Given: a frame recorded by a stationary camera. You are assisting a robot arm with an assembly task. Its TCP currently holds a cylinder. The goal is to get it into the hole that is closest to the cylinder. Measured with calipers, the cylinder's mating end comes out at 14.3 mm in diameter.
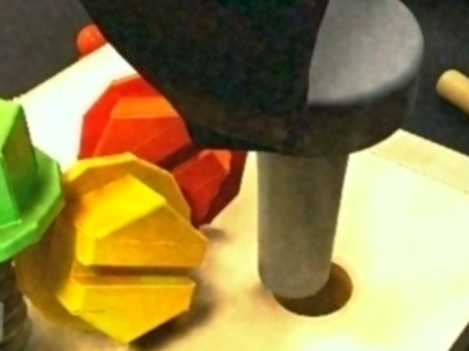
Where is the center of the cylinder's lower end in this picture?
[293, 270]
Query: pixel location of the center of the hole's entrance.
[311, 285]
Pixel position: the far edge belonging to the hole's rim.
[313, 256]
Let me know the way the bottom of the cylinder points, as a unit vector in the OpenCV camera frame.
[-0.03, 0.60, 0.80]
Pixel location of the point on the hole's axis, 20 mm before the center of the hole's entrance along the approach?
[316, 209]
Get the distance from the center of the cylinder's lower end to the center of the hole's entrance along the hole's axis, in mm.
3
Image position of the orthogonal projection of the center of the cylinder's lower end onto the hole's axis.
[312, 273]
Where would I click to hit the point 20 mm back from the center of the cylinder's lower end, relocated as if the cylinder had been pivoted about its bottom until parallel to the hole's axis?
[296, 191]
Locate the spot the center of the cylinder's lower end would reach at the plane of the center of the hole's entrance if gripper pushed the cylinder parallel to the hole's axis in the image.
[293, 282]
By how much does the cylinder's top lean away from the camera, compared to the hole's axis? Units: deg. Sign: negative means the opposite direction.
-6
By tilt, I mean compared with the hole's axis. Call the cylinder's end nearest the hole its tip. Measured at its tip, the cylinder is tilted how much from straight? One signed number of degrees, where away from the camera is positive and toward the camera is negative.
+6°
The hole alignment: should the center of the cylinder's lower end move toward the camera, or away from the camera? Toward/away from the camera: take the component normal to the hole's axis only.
toward
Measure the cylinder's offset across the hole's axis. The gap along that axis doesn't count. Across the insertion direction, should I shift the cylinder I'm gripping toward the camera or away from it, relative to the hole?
I should shift it toward the camera.
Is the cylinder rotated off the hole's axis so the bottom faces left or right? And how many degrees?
1 degree left
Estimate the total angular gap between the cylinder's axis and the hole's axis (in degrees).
6
